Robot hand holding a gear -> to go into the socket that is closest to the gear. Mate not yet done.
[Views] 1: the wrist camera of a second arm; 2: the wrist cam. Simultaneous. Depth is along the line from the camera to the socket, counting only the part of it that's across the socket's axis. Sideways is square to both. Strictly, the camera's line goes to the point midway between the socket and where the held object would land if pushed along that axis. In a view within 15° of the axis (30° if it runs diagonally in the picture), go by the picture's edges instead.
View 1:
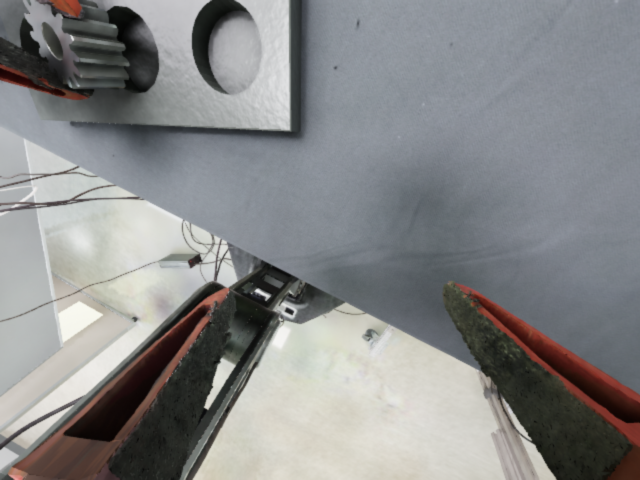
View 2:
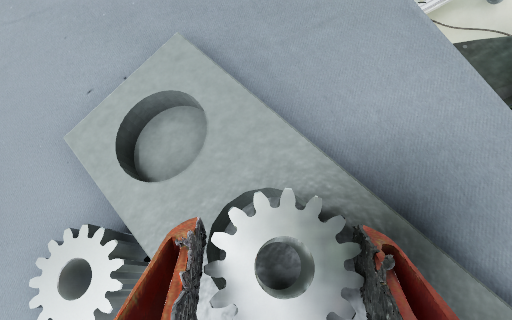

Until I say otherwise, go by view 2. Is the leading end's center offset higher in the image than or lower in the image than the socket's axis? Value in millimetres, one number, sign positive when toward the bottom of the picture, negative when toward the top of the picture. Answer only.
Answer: 6.6
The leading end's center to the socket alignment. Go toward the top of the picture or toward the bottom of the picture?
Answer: Up
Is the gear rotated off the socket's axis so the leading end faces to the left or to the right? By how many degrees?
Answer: 14 degrees left
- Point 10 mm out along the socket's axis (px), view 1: (112, 47)
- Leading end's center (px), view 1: (105, 48)
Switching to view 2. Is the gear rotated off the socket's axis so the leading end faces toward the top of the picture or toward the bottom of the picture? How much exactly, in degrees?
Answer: 4 degrees up
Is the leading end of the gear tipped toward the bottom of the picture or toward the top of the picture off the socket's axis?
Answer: Up
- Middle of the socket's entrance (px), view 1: (128, 52)
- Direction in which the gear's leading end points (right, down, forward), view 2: [0.00, 0.28, 0.96]
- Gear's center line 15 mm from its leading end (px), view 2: (281, 266)
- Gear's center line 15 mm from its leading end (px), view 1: (75, 44)
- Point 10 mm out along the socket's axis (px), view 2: (258, 244)
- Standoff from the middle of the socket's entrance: 7.2 mm
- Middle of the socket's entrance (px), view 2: (264, 247)
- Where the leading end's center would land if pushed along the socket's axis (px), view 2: (281, 266)
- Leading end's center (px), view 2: (278, 265)
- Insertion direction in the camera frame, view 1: [0.24, -0.39, 0.89]
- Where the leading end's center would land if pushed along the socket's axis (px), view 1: (117, 52)
